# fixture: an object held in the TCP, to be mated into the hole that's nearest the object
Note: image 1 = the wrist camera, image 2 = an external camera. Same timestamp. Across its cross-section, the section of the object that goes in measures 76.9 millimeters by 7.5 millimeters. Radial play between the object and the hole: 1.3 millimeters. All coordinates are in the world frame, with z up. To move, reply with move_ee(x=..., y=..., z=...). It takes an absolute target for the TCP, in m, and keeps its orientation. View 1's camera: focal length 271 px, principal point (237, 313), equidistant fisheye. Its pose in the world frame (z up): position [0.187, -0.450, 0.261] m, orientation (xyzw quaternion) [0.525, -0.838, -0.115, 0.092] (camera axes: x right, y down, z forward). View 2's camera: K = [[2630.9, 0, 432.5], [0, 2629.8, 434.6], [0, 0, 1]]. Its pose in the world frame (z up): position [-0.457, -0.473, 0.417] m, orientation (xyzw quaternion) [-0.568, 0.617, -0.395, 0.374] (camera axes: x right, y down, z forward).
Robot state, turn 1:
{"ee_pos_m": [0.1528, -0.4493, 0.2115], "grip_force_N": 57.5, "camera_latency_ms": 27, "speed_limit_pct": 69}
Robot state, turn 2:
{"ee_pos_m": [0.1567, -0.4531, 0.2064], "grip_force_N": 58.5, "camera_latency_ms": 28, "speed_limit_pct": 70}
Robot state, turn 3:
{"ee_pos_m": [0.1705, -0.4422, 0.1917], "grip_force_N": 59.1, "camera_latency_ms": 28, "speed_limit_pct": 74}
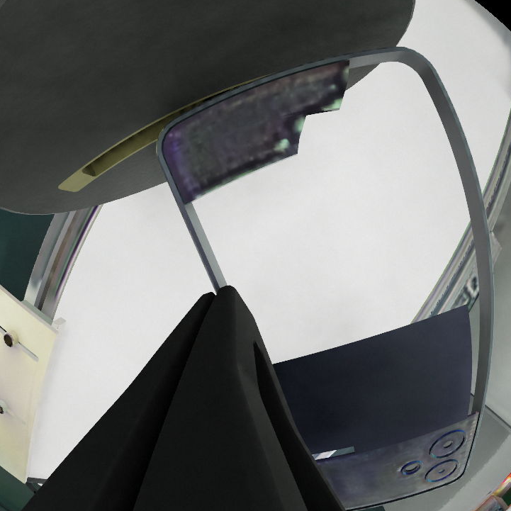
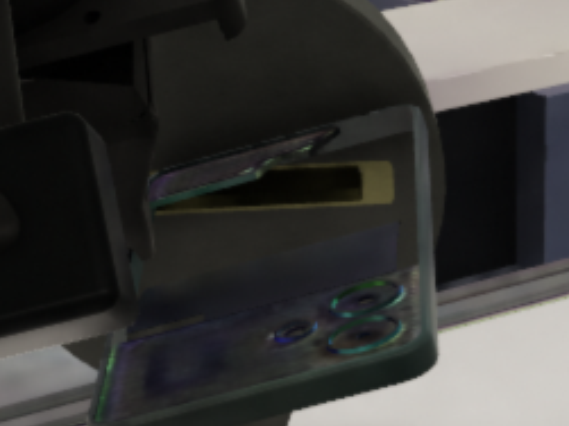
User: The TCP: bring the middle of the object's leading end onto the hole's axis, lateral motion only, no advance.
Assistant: move_ee(x=0.1705, y=-0.4229, z=0.1791)

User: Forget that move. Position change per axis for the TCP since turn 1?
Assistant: [0.0177, 0.0071, -0.0198]

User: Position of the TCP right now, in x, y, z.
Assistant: [0.1705, -0.4422, 0.1917]
